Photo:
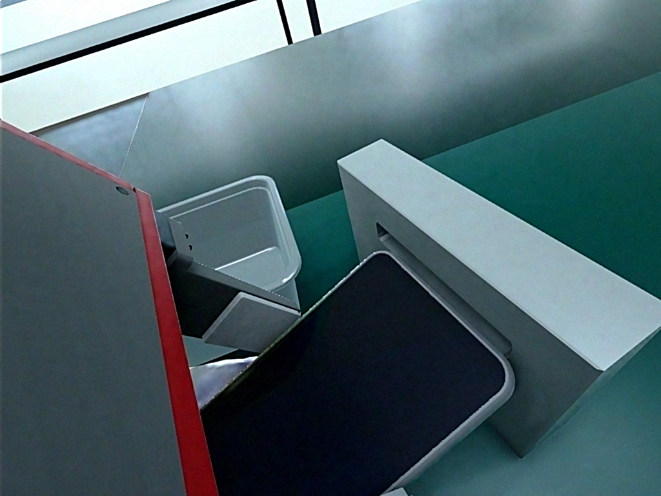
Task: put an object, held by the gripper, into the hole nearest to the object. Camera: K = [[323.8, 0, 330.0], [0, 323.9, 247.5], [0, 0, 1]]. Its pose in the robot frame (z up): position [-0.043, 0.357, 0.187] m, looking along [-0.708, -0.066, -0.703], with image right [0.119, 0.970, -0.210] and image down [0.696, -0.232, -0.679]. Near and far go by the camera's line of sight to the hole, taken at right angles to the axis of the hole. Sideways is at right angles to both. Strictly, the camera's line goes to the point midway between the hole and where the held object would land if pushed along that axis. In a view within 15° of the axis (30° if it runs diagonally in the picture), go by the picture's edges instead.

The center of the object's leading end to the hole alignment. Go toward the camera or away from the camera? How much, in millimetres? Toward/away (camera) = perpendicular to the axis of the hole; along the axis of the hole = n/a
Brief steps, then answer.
Leading end at [442, 299], hole at [430, 279]
Gap along the axis ≈ 3.0 mm
Pushed straight in, it lands at [448, 296]
Its miss has a component of 5.2 px toward the camera
Scale that way ≈ 0.99 px/mm
Offset = 5.2 / 0.99 = 5.3 mm
Answer: 5.3 mm away
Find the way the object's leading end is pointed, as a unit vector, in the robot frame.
[-0.36, 0.88, 0.33]
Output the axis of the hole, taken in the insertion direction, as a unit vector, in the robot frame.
[-0.37, 0.93, 0.00]
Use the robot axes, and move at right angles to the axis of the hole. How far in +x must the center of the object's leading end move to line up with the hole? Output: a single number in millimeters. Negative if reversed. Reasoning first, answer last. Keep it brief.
Move down in the image ≈ -9.4 mm, along [0.82, 0.33, -0.47]
Move away from the camera ≈ 5.2 mm, along [-0.44, -0.17, -0.88]
x: -9.4 × 0.82 + 5.2 × -0.44 = -10.0 mm
Answer: -10.0
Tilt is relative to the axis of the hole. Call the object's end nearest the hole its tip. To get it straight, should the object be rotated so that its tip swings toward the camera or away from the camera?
Away from the camera
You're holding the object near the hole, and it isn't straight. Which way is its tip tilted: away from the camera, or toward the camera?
toward
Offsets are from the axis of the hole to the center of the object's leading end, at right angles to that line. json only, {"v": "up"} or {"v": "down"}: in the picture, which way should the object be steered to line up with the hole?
{"v": "up"}
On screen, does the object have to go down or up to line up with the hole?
Up
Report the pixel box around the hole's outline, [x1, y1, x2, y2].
[375, 220, 514, 362]
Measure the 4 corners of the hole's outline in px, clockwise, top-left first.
[375, 220], [514, 344], [507, 362], [378, 239]
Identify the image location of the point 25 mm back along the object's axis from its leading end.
[396, 340]
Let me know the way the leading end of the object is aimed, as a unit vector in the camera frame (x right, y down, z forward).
[0.74, -0.67, -0.03]
